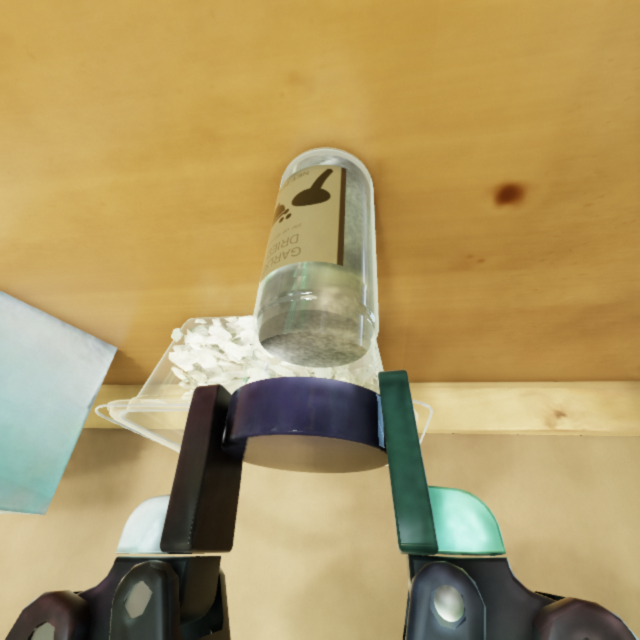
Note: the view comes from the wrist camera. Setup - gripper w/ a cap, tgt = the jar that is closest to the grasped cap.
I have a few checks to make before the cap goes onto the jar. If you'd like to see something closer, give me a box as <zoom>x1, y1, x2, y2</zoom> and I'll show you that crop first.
<zoom>140, 230, 420, 510</zoom>
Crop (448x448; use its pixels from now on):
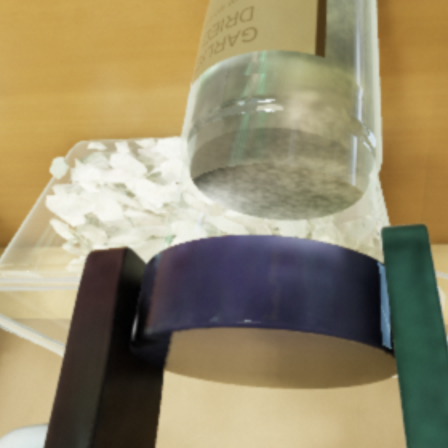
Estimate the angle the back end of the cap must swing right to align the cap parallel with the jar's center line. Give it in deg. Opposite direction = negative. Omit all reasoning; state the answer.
-0.4
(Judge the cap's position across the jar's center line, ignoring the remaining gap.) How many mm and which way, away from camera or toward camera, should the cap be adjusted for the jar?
3 mm away from the camera.
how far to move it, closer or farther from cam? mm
farther, 3 mm
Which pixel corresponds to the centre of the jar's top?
(278, 180)
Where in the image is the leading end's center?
(272, 286)
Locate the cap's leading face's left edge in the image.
(146, 277)
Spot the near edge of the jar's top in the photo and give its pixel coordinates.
(282, 127)
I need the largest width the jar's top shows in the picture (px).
181
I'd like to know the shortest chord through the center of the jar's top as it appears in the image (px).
92
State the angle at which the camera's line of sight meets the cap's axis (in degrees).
71.1
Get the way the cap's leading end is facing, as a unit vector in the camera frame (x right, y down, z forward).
[0.05, -0.83, 0.55]
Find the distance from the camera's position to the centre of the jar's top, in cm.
11.3 cm
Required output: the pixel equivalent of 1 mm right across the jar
4.9
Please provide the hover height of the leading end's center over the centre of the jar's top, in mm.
23
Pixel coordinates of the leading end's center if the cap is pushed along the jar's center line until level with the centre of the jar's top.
(281, 173)
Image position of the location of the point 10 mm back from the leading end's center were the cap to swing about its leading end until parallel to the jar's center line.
(268, 345)
